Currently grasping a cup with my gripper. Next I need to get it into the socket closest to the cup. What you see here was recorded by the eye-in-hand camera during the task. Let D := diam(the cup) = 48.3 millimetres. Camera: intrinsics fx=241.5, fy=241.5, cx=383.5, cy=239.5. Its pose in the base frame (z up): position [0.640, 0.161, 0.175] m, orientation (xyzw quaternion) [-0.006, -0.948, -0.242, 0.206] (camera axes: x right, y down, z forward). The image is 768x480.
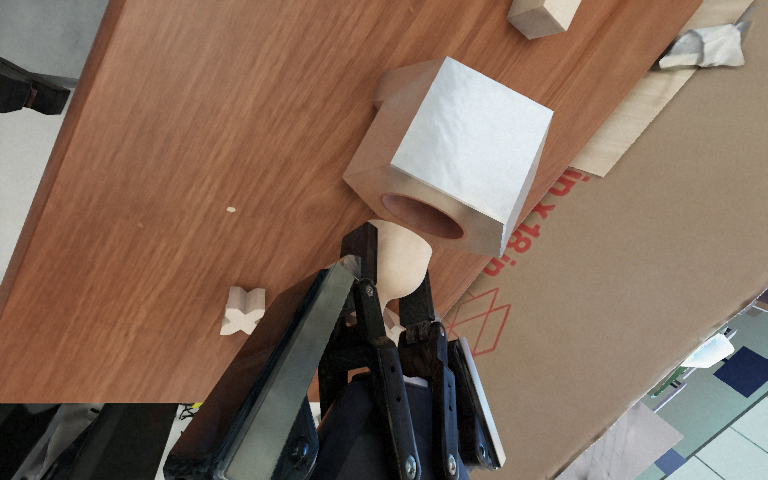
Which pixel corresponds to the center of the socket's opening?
x=421, y=218
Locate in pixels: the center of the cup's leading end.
x=397, y=239
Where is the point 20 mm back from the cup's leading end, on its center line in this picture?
x=385, y=266
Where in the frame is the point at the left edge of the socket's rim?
x=382, y=200
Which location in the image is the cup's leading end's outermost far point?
x=394, y=248
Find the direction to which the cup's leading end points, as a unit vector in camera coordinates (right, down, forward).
[0.41, -0.86, 0.30]
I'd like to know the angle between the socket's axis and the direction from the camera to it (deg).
73
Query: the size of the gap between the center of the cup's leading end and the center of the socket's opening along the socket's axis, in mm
13.1
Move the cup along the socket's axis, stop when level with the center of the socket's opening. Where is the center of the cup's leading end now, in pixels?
x=406, y=221
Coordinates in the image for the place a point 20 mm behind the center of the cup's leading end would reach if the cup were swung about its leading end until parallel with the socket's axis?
x=384, y=267
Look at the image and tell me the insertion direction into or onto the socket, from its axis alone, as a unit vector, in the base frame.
[-0.56, -0.75, -0.35]
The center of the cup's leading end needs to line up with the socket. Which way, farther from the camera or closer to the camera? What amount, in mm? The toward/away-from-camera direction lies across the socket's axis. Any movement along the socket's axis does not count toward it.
18.9 mm closer
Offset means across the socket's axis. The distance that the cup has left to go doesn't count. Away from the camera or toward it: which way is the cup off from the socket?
away
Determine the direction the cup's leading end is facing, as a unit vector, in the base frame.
[-0.59, -0.66, -0.47]
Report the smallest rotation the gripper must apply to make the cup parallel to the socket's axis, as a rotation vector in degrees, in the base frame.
[-7, 3, 4]
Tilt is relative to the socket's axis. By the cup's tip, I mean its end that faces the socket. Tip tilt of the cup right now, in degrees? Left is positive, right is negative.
+2°
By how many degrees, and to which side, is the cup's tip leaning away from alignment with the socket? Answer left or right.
2 degrees, left
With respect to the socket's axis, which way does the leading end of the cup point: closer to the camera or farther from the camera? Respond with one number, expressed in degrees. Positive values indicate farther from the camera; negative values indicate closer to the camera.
9
